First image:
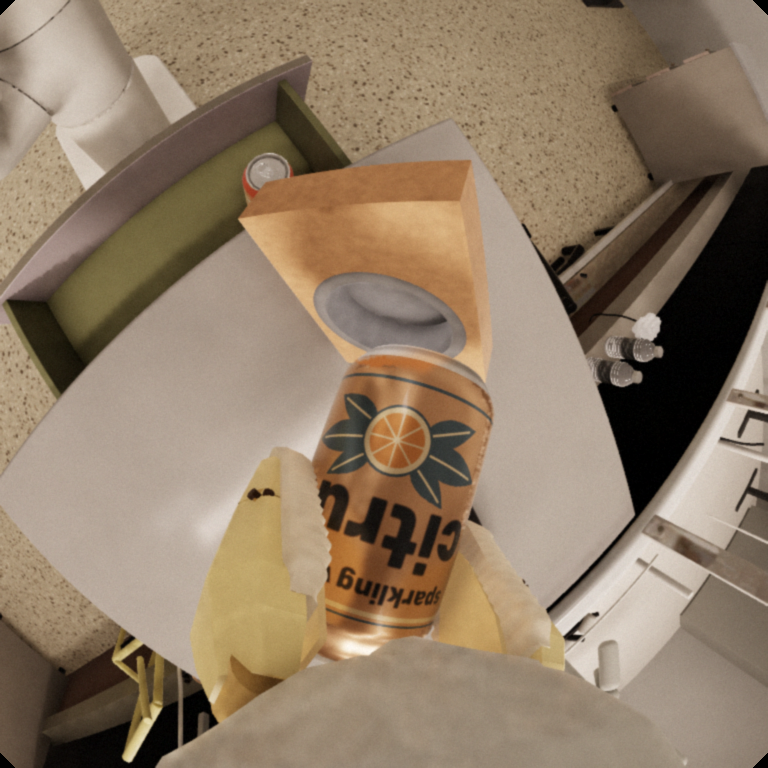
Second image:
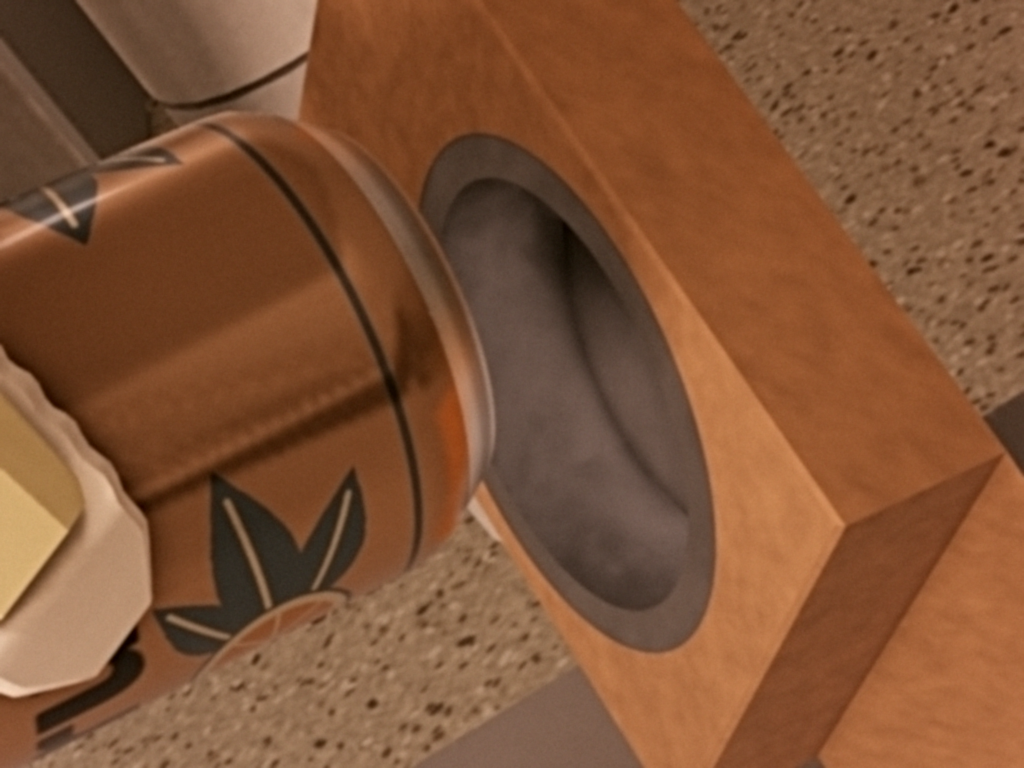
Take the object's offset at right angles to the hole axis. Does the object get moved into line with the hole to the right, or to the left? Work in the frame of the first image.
left
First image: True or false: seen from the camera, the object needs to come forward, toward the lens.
False
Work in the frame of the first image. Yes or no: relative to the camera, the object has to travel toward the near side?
No
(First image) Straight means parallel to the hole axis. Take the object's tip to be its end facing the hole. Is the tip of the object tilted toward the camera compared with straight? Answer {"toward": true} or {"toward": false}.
{"toward": true}
